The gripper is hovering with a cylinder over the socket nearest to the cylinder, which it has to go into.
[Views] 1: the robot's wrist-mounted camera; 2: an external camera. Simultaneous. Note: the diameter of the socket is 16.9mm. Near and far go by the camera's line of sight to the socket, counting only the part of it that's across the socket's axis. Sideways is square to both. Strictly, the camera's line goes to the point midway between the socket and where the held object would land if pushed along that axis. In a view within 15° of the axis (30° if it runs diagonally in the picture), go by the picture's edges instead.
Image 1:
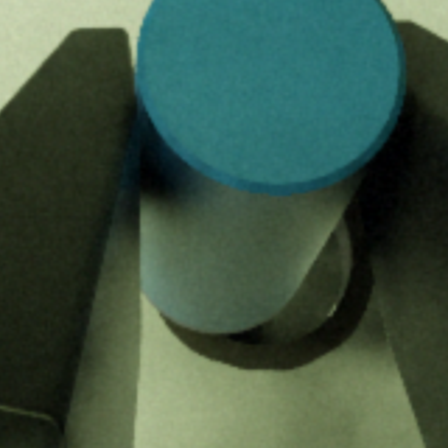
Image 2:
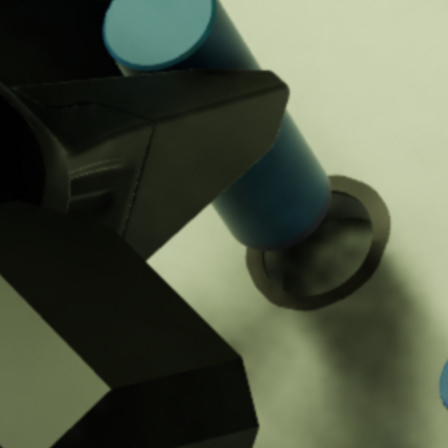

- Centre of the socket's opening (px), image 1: (258, 249)
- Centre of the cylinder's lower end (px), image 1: (215, 241)
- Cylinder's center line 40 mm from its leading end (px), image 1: (257, 105)
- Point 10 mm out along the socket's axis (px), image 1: (266, 231)
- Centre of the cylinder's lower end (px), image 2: (278, 203)
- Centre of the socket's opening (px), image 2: (316, 242)
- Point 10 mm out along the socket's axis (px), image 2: (290, 209)
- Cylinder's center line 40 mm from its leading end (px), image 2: (181, 53)
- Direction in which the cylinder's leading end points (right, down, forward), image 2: [0.29, 0.46, 0.84]
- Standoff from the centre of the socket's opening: 7.1 mm
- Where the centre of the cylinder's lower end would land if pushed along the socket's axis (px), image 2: (298, 227)
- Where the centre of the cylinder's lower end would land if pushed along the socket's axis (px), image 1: (212, 254)

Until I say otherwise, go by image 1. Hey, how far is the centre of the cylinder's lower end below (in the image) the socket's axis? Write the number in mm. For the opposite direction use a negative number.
0.4

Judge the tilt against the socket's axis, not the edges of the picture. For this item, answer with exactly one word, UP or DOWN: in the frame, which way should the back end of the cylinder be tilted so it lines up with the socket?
DOWN

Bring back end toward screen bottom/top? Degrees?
Toward screen bottom, 3.4°

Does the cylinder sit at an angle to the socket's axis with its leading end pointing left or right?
Left

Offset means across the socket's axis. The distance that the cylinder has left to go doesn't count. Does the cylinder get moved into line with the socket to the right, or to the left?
right

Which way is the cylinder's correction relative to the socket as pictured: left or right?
Right

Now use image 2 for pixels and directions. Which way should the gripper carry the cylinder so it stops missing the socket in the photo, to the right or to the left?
It should carry it to the right.

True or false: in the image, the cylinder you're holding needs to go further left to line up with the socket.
False
